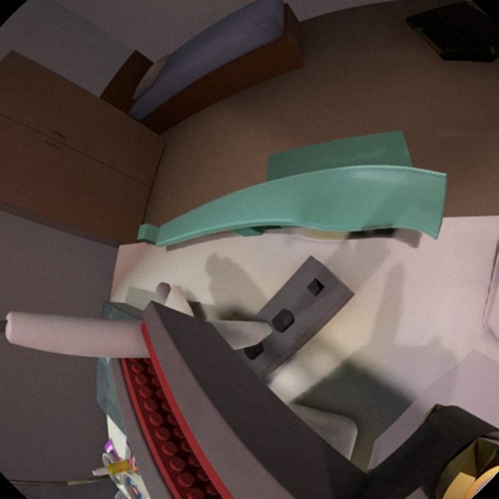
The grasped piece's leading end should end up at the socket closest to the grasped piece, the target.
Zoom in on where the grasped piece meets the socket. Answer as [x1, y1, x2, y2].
[210, 260, 330, 380]
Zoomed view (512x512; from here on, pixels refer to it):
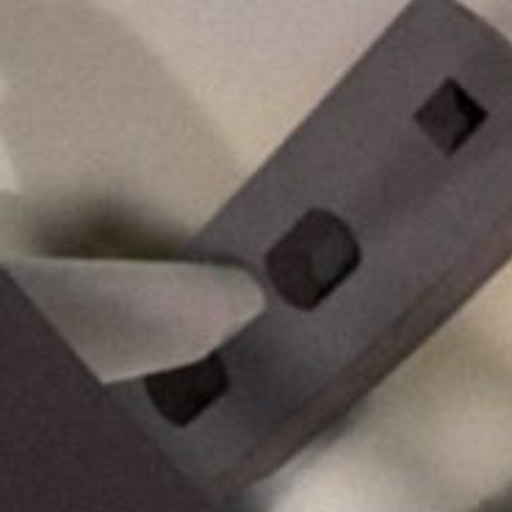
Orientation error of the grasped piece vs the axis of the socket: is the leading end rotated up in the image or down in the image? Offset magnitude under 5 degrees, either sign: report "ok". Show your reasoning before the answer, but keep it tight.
Leading end at (239,306)
50 mm back along its center line: (83,324)
If it were straight, that would be at (19,327)
The difference has a component of 1.6 px up in the image
At about 9.0 px/mm, that's 1.6 / 9.0 = 0.2 mm
Its tail end leans asin(0.2 / 50) = 0° that way
Answer: ok
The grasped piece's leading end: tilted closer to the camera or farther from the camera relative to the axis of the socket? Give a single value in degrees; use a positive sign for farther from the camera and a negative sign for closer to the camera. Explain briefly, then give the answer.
If it were straight, the grasped piece would be seen about 29° from end-on
It's seen about 19° from end-on
Its tail end leans 29 - 19 = 10° closer to the camera, so its leading end points farther from the camera
Answer: 10
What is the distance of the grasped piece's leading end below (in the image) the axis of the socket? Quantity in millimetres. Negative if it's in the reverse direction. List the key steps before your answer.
Leading end at (239,306), socket at (311,259)
Gap along the axis ≈ 12.5 mm
Pushed straight in, it lands at (276,302)
Its miss has a component of 39.2 px down in the image
Scale that way ≈ 6.06 px/mm
Offset = 39.2 / 6.06 = 6.5 mm
Answer: 6.5
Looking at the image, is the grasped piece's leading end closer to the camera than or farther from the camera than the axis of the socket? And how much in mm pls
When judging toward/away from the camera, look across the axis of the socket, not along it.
Farther, 6.9 mm
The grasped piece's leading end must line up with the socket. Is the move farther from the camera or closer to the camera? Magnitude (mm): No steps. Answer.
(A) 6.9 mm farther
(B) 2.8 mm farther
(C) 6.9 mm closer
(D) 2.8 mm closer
C
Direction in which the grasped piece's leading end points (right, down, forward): [0.40, 0.29, 0.87]
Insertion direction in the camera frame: [0.55, 0.24, 0.80]
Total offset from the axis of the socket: 9.5 mm
